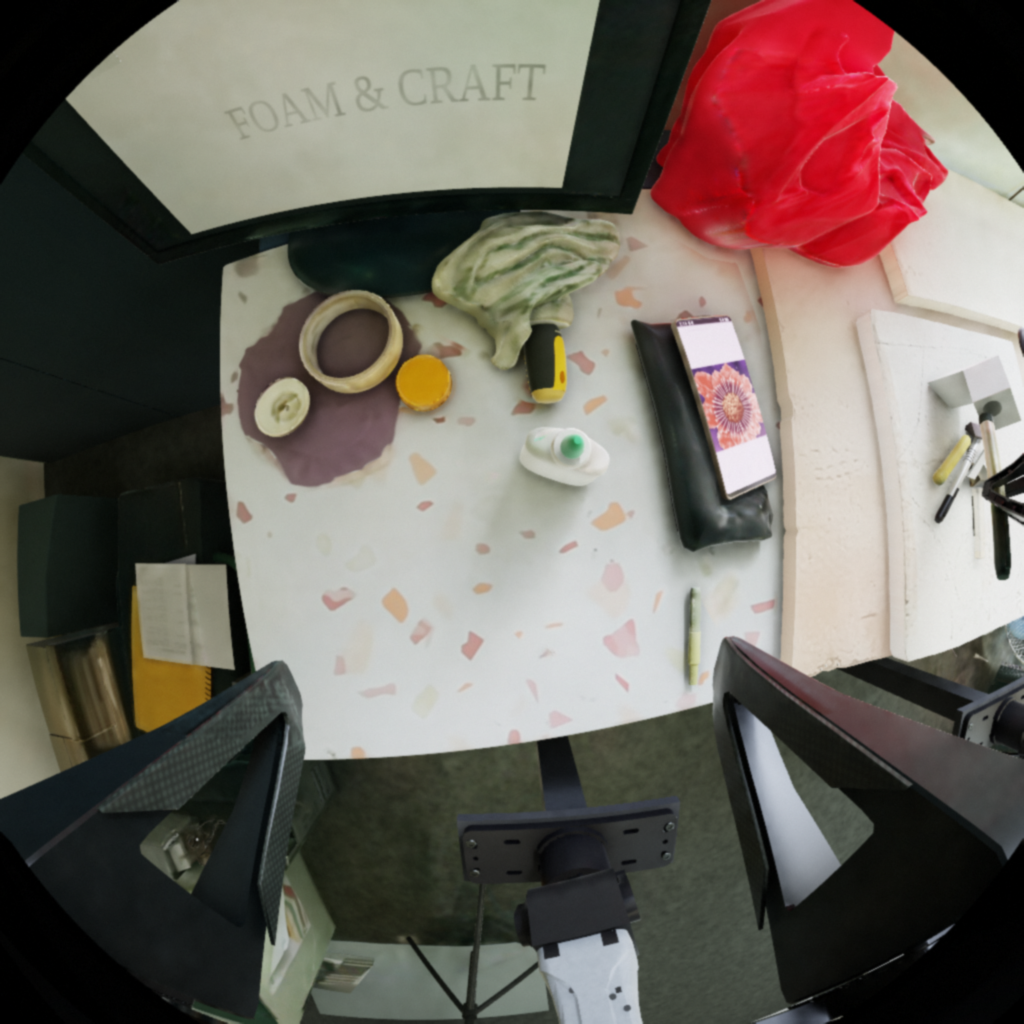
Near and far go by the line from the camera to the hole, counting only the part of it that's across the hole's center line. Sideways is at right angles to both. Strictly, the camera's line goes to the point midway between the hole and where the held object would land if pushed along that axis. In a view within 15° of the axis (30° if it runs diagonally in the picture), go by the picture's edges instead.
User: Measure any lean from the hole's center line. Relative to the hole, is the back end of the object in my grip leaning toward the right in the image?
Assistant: No

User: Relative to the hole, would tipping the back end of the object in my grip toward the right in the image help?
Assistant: Yes

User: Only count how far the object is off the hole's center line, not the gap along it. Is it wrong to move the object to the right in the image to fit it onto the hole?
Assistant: No

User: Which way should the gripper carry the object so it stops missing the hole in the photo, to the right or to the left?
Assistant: It should carry it to the right.
